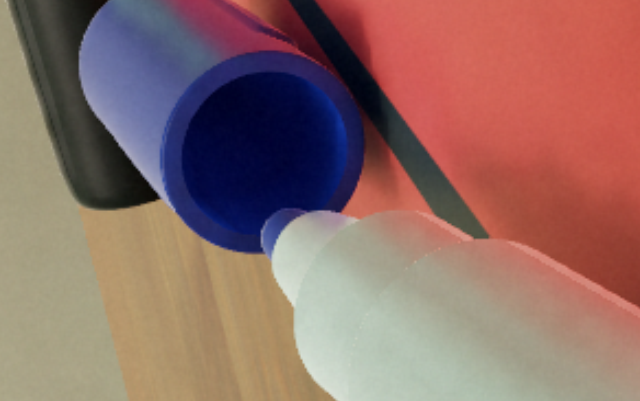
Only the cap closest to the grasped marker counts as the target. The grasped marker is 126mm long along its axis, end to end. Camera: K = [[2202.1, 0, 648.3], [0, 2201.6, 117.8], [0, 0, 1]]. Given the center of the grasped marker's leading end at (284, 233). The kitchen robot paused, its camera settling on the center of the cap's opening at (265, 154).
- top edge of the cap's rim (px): (261, 71)
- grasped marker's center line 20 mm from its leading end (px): (405, 319)
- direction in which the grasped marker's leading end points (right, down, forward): [-0.49, -0.20, 0.85]
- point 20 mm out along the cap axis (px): (348, 228)
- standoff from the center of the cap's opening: 16 mm
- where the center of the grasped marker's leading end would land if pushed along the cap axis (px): (224, 174)
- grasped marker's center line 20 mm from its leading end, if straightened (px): (379, 326)
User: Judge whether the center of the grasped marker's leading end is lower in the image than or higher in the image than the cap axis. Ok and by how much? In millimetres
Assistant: 1 mm lower
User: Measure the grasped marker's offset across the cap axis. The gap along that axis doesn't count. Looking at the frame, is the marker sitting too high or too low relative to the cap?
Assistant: Too low
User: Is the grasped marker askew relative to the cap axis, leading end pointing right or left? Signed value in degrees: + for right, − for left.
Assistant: -5
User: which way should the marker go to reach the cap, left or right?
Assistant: right
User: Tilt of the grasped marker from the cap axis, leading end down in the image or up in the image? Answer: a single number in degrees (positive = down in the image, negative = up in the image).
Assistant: 1
